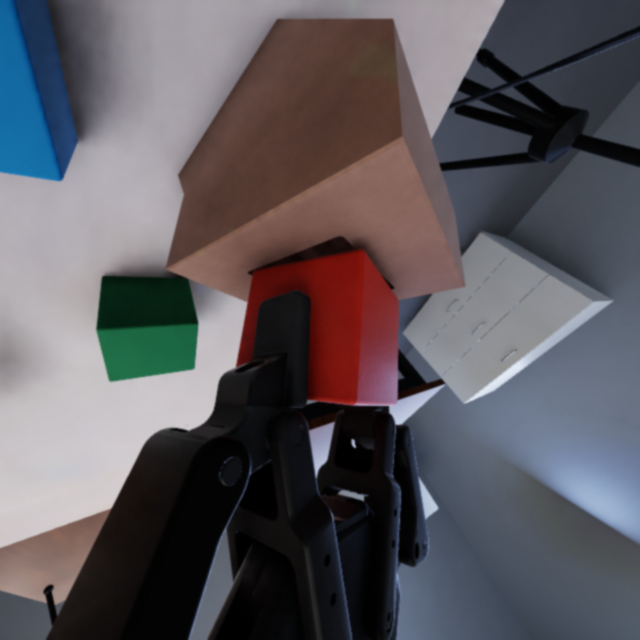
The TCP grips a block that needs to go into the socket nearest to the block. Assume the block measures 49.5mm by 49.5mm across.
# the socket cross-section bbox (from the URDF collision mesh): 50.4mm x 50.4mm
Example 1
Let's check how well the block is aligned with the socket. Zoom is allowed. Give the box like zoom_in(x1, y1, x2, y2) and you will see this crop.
zoom_in(140, 180, 430, 470)
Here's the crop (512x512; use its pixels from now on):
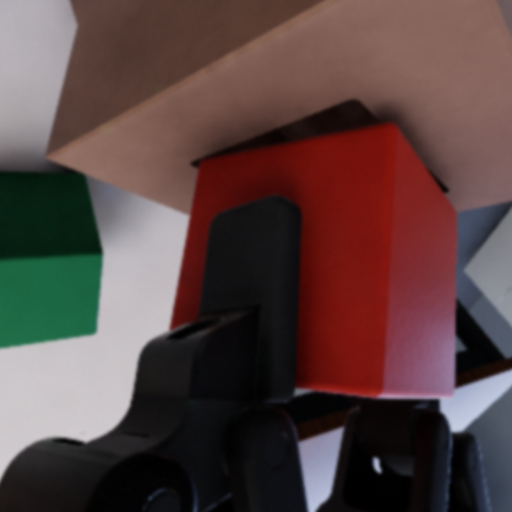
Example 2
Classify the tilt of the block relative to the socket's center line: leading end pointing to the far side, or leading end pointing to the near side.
near side
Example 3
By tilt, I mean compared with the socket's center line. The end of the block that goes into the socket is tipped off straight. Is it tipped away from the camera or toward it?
toward
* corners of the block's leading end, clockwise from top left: (197, 157), (394, 117), (458, 210), (304, 224)
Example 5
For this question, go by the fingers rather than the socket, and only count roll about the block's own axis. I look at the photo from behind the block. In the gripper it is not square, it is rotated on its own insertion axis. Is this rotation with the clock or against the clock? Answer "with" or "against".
with
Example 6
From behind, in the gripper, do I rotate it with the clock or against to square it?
against
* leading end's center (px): (337, 185)
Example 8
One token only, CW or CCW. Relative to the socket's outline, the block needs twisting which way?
CCW
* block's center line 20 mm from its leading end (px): (330, 261)
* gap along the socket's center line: 4 mm
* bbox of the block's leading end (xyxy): [197, 117, 458, 224]
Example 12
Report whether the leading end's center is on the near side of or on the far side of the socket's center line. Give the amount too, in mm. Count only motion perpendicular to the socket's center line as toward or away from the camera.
4 mm to the near side
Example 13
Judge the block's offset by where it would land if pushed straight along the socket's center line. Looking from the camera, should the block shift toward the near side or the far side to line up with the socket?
Far side
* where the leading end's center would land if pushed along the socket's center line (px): (337, 172)
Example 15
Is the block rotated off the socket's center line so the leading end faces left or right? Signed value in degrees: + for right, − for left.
3
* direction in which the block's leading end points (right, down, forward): [0.10, -0.96, 0.27]
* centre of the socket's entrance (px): (324, 178)
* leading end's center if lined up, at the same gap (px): (323, 191)
